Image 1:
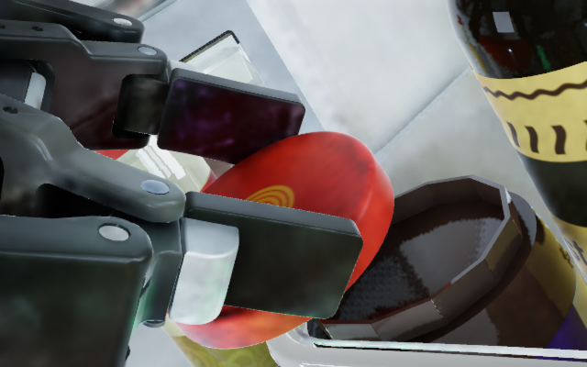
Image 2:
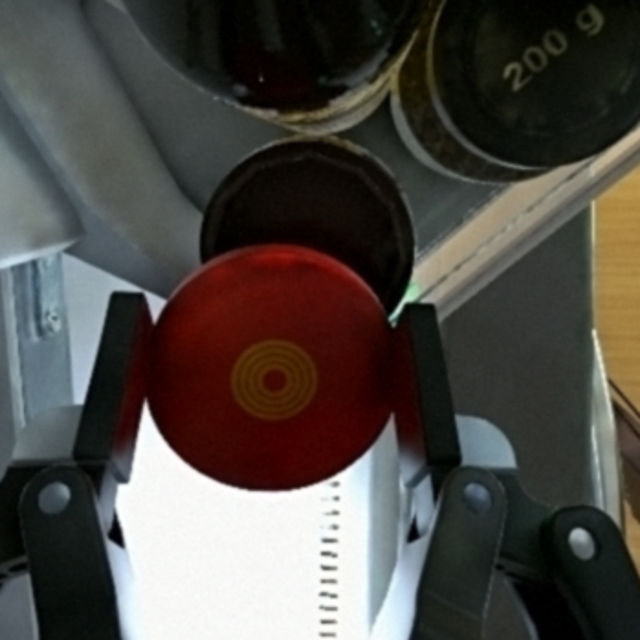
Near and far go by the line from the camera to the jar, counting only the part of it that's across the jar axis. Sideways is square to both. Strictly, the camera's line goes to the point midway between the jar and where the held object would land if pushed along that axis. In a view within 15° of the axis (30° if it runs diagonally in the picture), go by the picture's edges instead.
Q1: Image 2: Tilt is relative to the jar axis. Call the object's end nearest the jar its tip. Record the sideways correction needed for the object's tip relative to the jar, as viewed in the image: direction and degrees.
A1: Right, 10°

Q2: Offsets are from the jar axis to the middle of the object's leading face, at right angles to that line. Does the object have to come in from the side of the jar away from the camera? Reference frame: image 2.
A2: Yes
